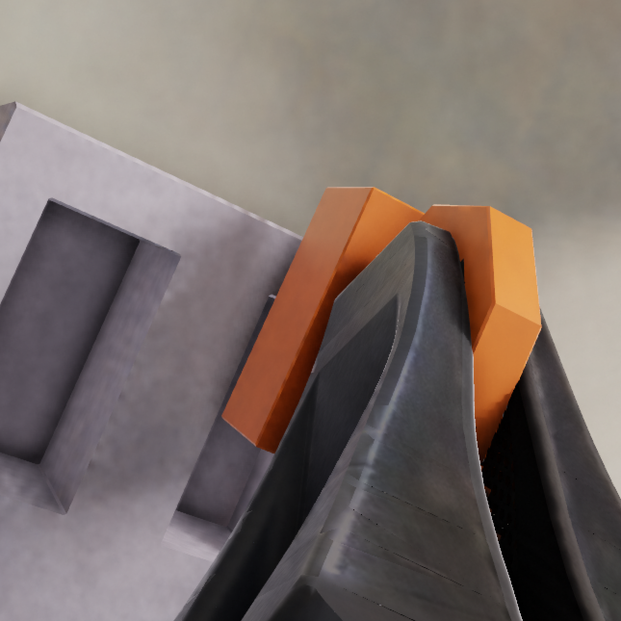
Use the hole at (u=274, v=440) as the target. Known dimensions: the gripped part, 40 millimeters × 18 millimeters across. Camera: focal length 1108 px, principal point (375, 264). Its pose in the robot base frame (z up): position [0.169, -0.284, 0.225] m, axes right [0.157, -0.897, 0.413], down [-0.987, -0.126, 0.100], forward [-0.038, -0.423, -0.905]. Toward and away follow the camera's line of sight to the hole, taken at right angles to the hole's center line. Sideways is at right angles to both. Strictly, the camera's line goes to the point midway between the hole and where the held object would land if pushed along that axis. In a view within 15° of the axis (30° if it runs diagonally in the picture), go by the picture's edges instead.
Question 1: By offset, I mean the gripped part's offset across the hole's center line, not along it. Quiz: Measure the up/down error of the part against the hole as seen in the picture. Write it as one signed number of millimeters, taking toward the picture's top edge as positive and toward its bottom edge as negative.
+20.4 mm
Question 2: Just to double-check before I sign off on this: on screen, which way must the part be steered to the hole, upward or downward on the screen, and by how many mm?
Downward, 20.4 mm
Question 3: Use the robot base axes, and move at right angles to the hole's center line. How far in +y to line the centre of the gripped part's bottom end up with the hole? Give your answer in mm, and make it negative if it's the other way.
+2.1
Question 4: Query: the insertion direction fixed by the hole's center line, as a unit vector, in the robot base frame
[0.00, 0.00, -1.00]
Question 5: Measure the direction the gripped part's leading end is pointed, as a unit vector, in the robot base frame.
[-0.03, -0.07, -1.00]
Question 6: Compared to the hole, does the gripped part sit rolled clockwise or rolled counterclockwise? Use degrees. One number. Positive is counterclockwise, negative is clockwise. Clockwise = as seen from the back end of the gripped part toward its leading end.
-1
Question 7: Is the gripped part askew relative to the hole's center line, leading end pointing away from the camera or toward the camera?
Away
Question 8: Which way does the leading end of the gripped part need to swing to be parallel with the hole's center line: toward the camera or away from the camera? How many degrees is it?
4° toward
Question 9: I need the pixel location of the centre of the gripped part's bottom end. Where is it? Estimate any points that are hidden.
(322, 323)
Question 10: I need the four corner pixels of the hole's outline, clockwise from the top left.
(270, 293), (380, 342), (278, 582), (159, 545)
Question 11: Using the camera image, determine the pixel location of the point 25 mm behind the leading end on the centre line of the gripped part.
(378, 343)
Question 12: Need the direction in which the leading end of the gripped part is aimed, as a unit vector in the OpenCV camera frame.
[-0.36, -0.06, 0.93]
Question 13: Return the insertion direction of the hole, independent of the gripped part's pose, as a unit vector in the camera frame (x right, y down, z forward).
[-0.41, -0.10, 0.91]
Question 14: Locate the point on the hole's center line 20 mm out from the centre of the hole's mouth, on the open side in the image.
(318, 472)
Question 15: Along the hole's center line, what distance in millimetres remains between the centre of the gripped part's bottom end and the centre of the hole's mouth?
7.8 mm
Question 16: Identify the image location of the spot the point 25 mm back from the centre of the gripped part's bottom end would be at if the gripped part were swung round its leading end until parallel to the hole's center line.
(388, 349)
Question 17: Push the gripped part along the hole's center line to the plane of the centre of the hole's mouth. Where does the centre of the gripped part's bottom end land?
(305, 316)
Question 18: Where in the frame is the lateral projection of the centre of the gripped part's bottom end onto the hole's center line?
(290, 452)
